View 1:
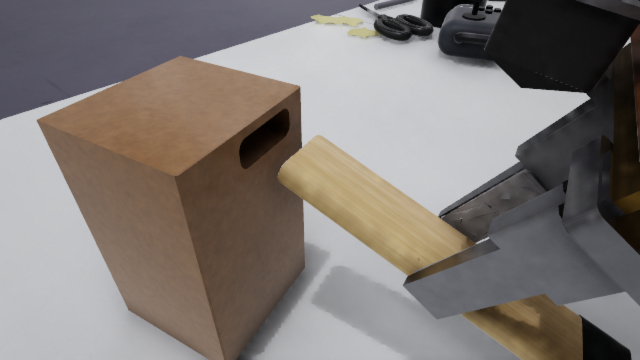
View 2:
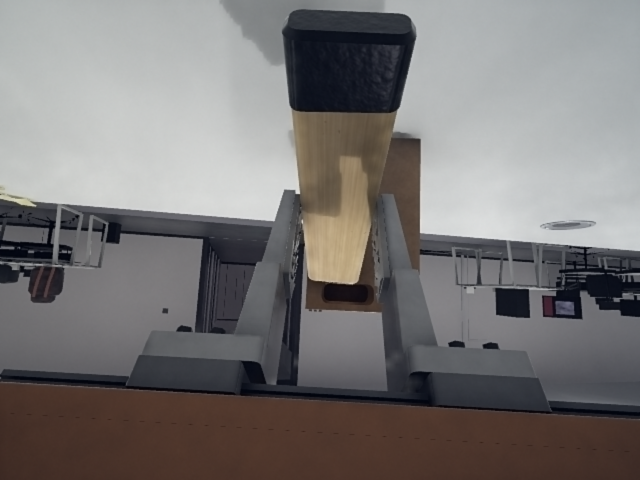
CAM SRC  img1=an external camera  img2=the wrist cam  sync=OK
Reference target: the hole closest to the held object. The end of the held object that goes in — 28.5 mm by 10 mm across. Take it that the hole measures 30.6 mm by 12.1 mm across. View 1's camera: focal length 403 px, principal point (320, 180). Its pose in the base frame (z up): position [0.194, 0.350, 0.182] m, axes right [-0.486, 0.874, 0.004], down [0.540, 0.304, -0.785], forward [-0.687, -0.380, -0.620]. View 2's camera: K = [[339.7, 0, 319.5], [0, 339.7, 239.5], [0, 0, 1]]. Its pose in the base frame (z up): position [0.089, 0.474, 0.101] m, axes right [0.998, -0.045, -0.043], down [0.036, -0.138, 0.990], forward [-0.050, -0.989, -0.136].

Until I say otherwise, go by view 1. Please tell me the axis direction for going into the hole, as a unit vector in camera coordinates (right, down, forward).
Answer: [-0.87, -0.30, 0.38]
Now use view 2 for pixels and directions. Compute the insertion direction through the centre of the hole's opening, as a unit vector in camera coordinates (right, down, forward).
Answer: [0.04, 0.14, 0.99]
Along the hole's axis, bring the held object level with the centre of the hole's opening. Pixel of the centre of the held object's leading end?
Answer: (333, 275)
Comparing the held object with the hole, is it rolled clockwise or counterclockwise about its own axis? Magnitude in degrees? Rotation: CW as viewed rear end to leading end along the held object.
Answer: 2° clockwise
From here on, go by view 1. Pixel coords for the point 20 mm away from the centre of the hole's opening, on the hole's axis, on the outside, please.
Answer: (315, 153)
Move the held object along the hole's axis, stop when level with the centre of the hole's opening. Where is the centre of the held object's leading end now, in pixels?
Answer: (281, 149)
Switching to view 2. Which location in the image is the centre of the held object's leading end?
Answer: (333, 275)
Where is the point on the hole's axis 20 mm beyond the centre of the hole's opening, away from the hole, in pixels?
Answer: (349, 294)
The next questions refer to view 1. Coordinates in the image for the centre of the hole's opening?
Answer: (266, 137)
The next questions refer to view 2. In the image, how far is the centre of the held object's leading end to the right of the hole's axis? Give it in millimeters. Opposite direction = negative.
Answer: -8
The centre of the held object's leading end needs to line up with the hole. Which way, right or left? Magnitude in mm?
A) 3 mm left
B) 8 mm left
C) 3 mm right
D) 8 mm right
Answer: D
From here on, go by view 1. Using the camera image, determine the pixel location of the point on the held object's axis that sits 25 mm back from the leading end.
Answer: (351, 193)
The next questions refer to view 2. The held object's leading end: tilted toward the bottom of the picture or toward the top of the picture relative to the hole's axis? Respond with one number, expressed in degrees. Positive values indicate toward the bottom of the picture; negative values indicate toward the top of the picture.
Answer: 21
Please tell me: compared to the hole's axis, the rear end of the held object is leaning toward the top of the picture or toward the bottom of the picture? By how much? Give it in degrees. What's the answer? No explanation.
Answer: 21° up
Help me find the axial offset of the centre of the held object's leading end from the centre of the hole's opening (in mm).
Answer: 7
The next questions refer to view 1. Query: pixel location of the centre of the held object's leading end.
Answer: (297, 155)
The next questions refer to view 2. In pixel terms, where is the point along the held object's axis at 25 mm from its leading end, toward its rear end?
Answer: (334, 255)
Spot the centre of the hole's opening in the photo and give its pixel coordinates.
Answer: (347, 293)
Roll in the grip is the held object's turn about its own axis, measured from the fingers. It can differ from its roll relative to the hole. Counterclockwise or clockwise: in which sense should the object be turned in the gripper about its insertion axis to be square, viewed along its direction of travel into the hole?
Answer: Counterclockwise
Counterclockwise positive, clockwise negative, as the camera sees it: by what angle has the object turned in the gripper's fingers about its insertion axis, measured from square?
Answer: -2°
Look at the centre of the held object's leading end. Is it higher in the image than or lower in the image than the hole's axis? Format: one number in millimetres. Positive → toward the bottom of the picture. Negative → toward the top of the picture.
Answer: -11
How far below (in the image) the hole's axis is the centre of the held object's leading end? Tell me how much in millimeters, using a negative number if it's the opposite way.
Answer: -11
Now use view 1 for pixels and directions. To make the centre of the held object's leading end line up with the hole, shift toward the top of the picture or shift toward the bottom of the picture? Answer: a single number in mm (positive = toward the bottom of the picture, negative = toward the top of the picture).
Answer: -3
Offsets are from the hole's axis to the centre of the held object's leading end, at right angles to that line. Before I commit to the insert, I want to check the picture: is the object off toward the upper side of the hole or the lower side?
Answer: It's off toward the lower side in the picture.
